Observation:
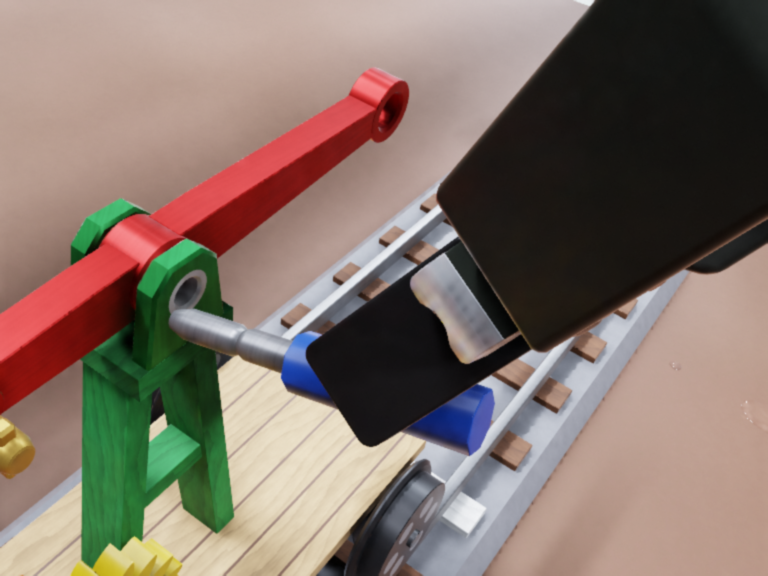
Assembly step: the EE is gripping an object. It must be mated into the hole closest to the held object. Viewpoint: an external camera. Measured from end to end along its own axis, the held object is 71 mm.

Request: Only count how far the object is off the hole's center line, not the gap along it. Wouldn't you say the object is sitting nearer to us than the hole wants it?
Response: Yes
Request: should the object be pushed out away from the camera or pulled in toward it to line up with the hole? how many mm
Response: pushed out away from the camera, 5.8 mm
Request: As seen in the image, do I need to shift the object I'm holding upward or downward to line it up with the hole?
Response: upward
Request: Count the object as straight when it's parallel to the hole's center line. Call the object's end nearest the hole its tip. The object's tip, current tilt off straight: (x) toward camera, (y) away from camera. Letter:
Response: y
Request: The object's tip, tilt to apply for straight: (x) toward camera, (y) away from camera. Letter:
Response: x
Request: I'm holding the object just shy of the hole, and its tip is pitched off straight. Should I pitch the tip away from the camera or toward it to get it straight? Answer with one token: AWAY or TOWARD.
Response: TOWARD
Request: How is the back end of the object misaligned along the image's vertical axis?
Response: Tilted up
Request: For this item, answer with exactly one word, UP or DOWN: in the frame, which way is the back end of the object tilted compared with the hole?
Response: UP
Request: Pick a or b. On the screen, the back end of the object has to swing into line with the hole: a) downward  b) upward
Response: a
